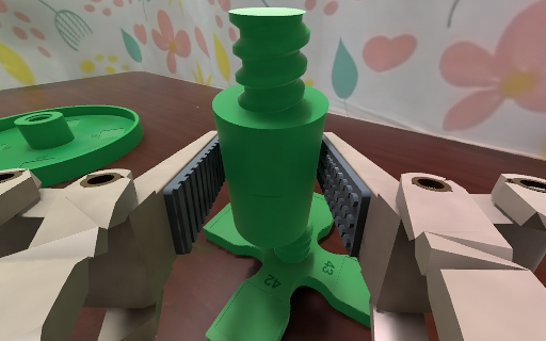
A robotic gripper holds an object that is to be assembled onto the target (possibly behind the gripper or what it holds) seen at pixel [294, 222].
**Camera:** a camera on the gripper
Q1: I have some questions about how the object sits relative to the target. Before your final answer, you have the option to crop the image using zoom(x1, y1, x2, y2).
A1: zoom(170, 40, 430, 300)
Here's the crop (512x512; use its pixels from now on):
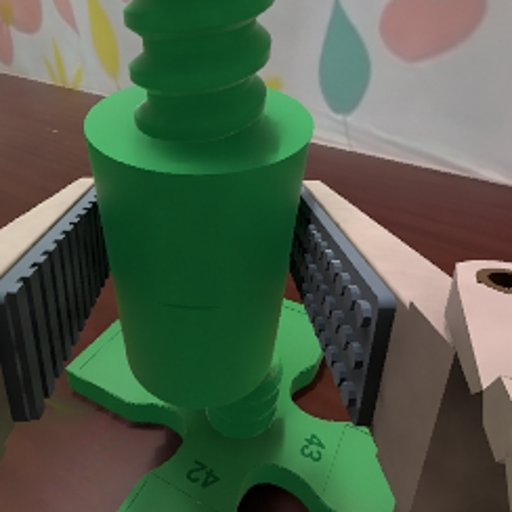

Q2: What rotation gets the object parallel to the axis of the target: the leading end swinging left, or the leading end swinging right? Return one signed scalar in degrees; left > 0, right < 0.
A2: 0

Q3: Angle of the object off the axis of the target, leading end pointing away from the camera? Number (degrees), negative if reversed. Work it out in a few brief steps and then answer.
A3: If it were straight, the object would be seen about 45° from end-on
It's seen about 38° from end-on
Its back end leans 45 - 38 = 7° towards the camera, so its leading end points away from the camera
So: 7

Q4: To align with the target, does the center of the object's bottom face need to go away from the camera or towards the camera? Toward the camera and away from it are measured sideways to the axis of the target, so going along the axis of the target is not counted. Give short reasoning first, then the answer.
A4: Leading end at [199, 341], target at [244, 358]
Gap along the axis ≈ 11.5 mm
Pushed straight on, it lands at [199, 369]
Its miss has a component of 14.4 px towards the camera
Scale that way ≈ 2.49 px/mm
Offset = 14.4 / 2.49 = 5.8 mm
So: away

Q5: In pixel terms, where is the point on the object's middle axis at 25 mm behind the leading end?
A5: [199, 279]

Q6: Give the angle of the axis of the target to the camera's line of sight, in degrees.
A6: 43

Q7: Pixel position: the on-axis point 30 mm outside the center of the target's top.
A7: [252, 281]

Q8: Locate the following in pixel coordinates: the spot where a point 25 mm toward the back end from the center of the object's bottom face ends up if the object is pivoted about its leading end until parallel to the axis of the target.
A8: [201, 271]
